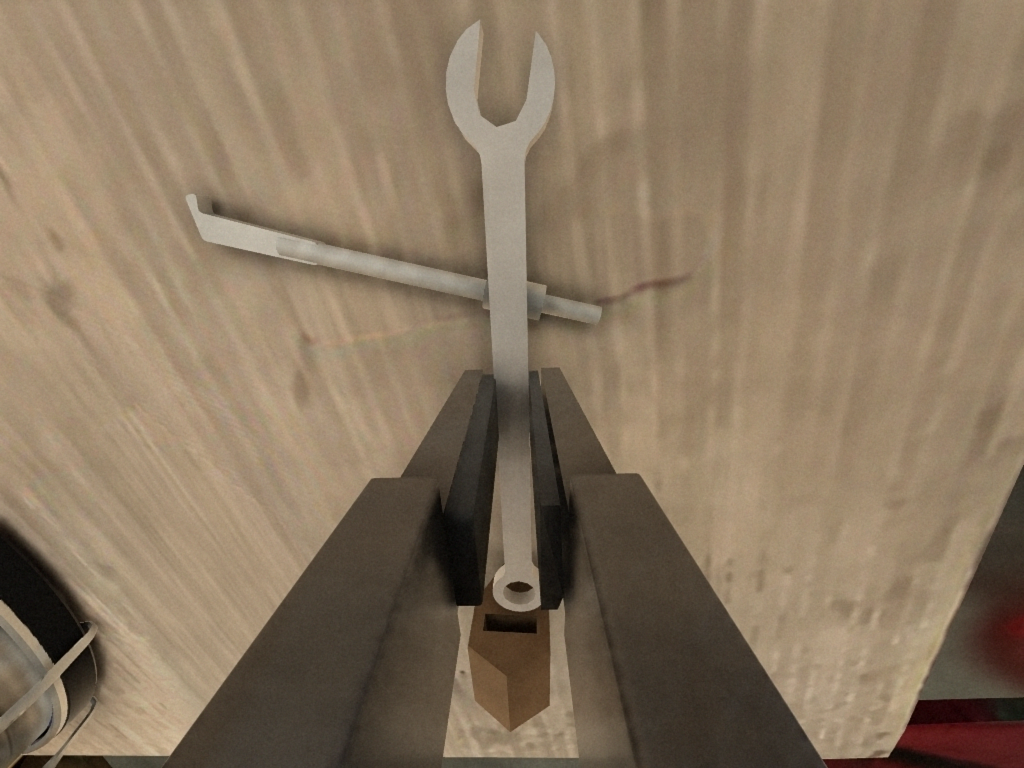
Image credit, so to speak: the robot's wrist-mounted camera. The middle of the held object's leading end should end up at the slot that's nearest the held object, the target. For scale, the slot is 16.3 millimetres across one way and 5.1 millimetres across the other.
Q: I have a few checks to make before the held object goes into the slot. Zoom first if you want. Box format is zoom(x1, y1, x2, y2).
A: zoom(400, 440, 680, 720)
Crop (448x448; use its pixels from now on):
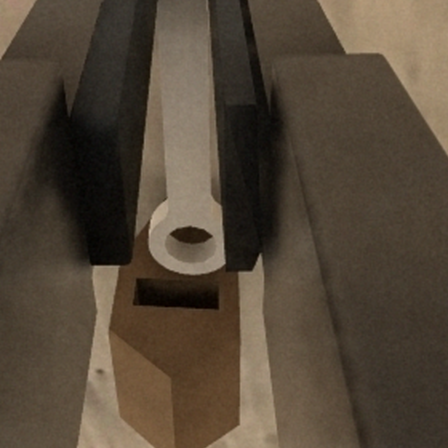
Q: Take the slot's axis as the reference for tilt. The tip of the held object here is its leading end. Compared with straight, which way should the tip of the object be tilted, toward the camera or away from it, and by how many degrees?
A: Away from the camera, 1.7°
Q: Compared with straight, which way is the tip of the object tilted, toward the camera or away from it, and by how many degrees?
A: Toward the camera, 1.7°
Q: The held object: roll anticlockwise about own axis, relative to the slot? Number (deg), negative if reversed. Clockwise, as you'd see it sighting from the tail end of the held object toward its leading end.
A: 0.9
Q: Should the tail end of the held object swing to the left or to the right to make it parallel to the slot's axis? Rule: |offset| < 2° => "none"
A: none
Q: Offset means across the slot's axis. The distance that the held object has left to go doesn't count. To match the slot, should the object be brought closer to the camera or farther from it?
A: Farther
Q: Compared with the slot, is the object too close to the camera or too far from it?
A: Too close
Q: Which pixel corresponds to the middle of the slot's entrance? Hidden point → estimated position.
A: [176, 293]
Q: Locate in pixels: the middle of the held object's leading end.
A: [192, 264]
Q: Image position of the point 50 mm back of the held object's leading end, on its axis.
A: [181, 29]
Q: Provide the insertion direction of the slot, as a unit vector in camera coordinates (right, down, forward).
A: [0.03, 0.92, 0.38]
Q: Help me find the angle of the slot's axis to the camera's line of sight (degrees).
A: 31.7°
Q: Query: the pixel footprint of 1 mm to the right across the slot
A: 5.2
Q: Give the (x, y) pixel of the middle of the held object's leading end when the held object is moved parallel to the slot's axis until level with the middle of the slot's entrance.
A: [193, 302]
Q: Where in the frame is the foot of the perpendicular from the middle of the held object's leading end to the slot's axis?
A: [174, 255]
